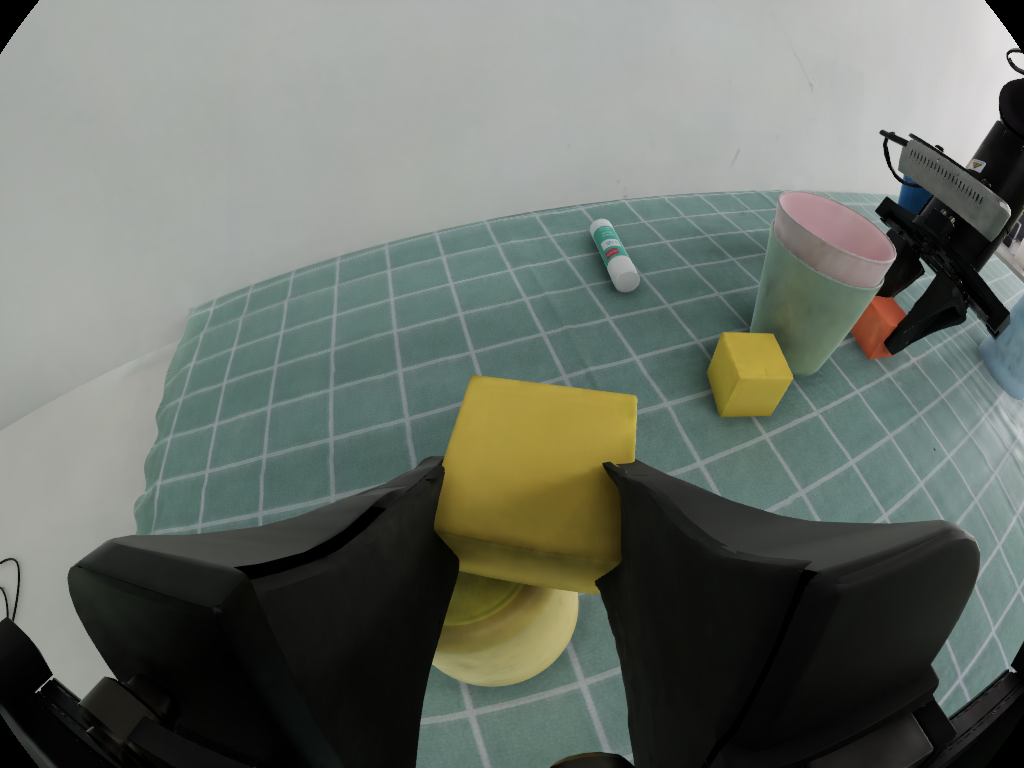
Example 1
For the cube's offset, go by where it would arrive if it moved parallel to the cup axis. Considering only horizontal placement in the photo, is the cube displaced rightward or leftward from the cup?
It's displaced rightward.
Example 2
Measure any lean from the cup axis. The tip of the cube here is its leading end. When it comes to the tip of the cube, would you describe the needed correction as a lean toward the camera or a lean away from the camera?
Toward
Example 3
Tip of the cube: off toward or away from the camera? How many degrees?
Away, 3°
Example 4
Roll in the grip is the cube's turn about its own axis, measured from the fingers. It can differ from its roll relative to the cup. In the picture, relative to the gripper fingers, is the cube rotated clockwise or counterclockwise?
It's rotated clockwise.
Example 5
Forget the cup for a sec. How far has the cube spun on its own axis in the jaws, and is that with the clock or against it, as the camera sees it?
11 degrees with the clock
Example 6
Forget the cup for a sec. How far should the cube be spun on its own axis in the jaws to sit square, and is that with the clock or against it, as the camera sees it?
11 degrees against the clock
